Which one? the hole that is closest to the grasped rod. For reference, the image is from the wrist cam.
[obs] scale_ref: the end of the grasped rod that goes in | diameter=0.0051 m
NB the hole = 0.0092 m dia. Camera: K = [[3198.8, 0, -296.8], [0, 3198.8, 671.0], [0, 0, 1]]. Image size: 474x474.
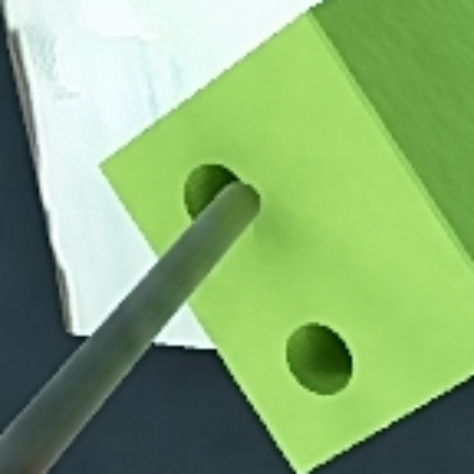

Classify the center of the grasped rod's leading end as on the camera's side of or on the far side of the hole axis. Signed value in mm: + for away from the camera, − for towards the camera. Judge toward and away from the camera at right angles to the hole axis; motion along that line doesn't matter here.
-5.1

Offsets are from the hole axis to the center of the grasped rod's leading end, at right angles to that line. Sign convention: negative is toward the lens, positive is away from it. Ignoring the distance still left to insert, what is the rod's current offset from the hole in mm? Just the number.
-5.1

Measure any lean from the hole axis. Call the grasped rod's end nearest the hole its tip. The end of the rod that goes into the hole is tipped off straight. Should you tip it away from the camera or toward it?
toward
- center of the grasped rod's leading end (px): (239, 203)
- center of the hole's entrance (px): (216, 201)
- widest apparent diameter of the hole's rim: 79 px
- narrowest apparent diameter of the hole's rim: 62 px
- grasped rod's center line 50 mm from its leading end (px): (157, 300)
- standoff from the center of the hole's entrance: 3.0 mm
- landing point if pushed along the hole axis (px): (253, 194)
